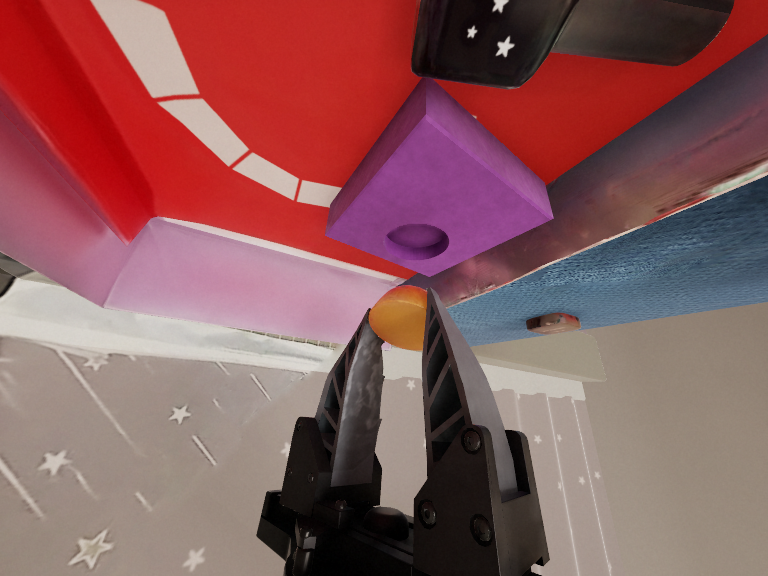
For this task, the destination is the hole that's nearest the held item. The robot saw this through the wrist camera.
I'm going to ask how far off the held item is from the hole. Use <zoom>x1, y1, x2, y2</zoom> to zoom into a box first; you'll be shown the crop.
<zoom>310, 230, 500, 420</zoom>
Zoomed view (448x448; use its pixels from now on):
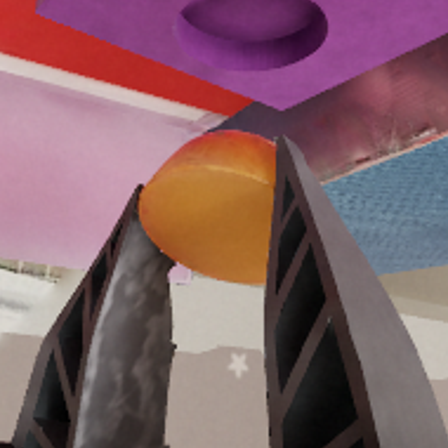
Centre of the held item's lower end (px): [240, 175]
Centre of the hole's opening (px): [249, 33]
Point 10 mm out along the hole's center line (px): [249, 67]
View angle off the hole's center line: 56.7 deg
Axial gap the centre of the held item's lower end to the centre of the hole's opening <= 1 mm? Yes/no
No
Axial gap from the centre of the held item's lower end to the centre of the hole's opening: 3.74 cm
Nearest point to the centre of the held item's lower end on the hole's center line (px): [247, 171]
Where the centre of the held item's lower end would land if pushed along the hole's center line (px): [243, 39]
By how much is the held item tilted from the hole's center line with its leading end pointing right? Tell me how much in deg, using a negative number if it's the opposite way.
10.9
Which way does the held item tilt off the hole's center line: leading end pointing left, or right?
Right
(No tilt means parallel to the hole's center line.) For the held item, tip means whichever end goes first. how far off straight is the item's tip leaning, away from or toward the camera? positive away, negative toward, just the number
+22.1°
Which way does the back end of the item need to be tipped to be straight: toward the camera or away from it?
The back end needs to be tipped away from the camera.
